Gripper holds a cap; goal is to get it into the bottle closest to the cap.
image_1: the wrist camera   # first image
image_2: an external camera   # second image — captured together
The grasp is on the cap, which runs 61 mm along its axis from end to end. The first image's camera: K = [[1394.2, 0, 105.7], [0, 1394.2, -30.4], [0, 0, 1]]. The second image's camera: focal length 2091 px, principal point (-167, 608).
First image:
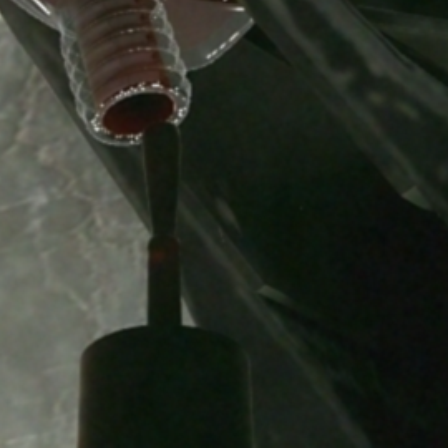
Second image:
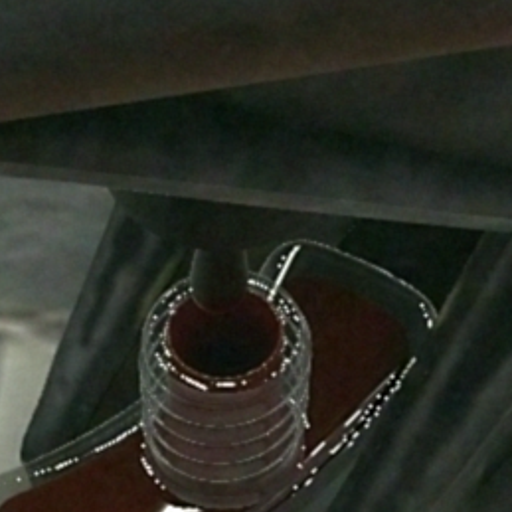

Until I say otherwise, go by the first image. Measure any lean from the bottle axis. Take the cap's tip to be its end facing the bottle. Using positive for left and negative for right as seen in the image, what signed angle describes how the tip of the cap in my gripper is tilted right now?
-12°
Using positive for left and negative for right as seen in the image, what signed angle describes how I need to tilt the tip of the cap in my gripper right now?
12°
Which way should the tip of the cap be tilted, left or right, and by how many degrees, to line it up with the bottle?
Left, 12 degrees
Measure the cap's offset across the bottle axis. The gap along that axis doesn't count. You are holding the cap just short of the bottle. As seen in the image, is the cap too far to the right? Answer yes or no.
Yes
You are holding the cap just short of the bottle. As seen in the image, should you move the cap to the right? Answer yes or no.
No
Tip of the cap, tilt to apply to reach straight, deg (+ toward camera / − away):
3°
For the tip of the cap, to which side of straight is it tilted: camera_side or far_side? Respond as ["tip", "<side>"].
["tip", "far_side"]
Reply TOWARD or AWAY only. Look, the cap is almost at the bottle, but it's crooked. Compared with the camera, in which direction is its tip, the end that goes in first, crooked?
AWAY
